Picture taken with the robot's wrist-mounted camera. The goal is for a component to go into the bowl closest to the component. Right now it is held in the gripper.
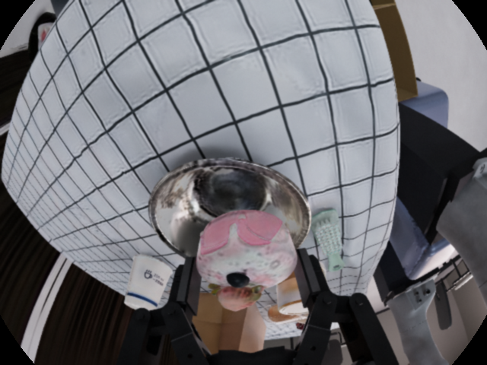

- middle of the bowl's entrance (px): (227, 232)
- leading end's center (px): (246, 235)
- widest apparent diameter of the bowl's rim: 154 px
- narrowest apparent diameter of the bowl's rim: 103 px
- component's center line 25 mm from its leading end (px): (248, 264)
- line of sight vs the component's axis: 56°
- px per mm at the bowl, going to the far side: 0.8
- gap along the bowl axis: 3.7 mm
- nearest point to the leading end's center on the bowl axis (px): (227, 236)
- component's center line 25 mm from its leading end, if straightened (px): (246, 263)
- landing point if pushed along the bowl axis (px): (246, 232)

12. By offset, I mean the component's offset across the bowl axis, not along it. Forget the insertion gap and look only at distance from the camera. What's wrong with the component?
Too close to the camera.

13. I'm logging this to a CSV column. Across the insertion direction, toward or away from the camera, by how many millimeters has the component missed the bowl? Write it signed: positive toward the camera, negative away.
2.7

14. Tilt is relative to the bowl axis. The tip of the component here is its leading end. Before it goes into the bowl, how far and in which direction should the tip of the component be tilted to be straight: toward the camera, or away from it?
3° away from the camera

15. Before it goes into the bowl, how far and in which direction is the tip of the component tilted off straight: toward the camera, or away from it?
3° toward the camera

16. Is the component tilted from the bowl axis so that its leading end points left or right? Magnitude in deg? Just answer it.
5° left

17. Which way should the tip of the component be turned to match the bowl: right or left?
Right
